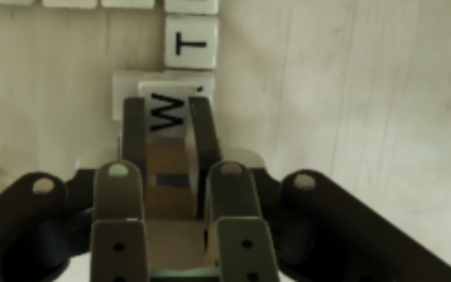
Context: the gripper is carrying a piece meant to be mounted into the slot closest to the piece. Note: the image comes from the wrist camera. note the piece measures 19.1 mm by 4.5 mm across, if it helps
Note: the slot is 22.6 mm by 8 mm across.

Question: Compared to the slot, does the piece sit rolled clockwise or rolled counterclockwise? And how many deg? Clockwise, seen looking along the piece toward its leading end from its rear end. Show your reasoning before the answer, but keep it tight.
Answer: Across its leading end, its midline runs from x=138, y=135 to x=194, y=135
Matched to the slot, that would run from x=138, y=133 to x=194, y=136
So it's rolled about 5° counterclockwise
Final answer: Counterclockwise, 5 degrees
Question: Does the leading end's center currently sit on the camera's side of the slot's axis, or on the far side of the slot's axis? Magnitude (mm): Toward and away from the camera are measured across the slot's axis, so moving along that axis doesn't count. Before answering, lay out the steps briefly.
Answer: Leading end at x=166, y=135, slot at x=187, y=180
Gap along the axis ≈ 17.0 mm
Pushed straight in, it lands at x=164, y=179
Its miss has a component of 0.4 px away from the camera
Scale that way ≈ 1.47 px/mm
Offset = 0.4 / 1.47 = 0.3 mm
Final answer: Far side, 0.3 mm
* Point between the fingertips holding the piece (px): x=166, y=120
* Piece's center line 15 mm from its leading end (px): x=167, y=94
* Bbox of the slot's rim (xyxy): [154, 173, 220, 188]
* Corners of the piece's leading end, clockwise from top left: x=138, y=132, x=193, y=131, x=194, y=138, x=138, y=138
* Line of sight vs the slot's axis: 60 degrees
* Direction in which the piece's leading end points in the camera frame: [-0.04, 0.94, 0.34]
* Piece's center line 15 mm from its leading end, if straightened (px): x=167, y=94
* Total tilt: 2 degrees
